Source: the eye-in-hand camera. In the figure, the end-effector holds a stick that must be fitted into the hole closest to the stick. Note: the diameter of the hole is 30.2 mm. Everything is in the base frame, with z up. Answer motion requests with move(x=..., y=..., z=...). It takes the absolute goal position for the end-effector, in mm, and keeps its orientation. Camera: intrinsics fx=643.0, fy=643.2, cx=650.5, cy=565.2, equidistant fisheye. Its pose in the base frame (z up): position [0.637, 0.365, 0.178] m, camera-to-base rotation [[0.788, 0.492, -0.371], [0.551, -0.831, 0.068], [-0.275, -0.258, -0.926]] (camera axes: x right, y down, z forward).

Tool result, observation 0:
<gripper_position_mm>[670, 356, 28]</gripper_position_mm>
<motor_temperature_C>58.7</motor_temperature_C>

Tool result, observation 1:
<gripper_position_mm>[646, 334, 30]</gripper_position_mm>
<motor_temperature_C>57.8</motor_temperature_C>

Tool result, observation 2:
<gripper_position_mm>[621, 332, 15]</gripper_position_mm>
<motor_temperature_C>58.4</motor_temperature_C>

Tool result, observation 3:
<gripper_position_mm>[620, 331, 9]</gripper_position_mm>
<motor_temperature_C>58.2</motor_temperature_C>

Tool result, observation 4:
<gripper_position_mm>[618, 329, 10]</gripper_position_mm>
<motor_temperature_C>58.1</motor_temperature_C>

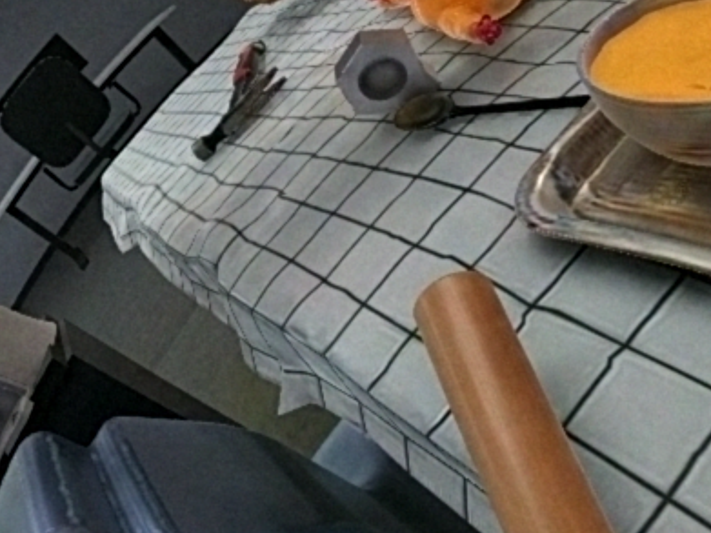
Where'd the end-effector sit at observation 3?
[620, 331, 9]
